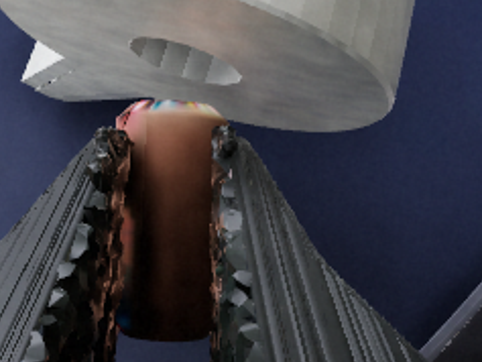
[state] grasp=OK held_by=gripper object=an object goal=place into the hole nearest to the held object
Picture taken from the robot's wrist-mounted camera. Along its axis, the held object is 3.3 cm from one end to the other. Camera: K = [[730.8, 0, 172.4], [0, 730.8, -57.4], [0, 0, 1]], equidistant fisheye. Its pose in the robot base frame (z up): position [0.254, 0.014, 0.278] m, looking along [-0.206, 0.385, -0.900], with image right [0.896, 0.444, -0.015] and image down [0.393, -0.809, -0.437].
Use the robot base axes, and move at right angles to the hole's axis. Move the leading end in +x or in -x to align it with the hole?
-x
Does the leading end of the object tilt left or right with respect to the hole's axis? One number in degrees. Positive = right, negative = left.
-15
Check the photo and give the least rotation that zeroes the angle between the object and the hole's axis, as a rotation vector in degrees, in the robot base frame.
[-4, -1, -15]
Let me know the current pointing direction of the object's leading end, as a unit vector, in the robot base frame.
[-0.40, 0.91, 0.07]
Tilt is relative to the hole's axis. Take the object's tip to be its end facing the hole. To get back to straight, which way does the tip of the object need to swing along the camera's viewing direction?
Away from the camera
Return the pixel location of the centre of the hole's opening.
(184, 62)
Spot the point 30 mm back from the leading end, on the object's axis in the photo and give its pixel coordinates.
(164, 315)
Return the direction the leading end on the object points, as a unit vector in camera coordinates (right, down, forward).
[0.04, -0.93, 0.37]
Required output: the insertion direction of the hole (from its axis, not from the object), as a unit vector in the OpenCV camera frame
[0.30, -0.86, 0.41]
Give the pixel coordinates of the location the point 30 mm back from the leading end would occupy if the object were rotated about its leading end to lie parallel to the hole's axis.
(105, 305)
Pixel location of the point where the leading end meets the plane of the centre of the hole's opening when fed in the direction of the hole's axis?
(188, 60)
